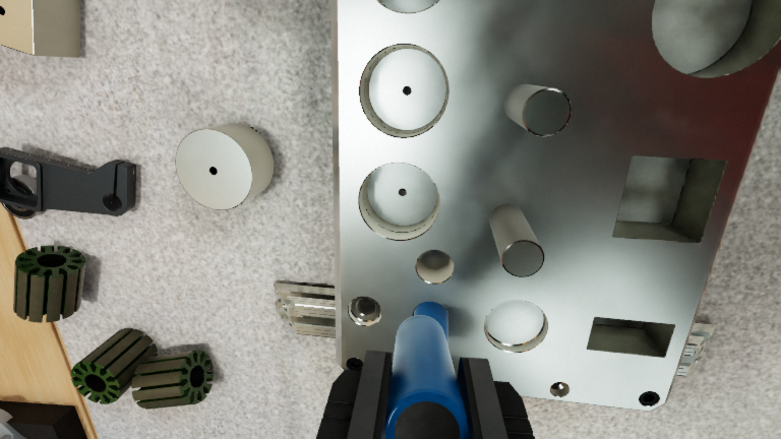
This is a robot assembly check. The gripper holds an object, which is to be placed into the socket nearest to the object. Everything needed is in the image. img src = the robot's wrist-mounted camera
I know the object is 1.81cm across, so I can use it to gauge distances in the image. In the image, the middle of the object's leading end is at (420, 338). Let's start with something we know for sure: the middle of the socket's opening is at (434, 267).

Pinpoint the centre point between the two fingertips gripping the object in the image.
(424, 401)
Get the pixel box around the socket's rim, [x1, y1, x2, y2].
[416, 250, 453, 283]
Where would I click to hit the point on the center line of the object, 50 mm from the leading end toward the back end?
(425, 403)
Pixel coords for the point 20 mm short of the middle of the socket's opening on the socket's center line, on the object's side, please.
(433, 286)
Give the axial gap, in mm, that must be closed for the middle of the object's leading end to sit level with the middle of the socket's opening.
60 mm
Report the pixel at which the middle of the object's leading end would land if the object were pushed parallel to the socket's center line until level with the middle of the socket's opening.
(427, 266)
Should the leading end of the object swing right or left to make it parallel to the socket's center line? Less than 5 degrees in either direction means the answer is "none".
none
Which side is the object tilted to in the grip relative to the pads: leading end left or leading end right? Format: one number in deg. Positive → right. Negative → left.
0
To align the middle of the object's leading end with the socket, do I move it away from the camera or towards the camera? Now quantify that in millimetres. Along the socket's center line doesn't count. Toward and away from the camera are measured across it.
0 mm
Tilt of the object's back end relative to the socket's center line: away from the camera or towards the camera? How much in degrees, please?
towards, 19 degrees
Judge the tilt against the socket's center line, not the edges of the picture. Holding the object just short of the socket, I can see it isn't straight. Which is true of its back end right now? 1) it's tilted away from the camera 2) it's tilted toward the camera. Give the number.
2
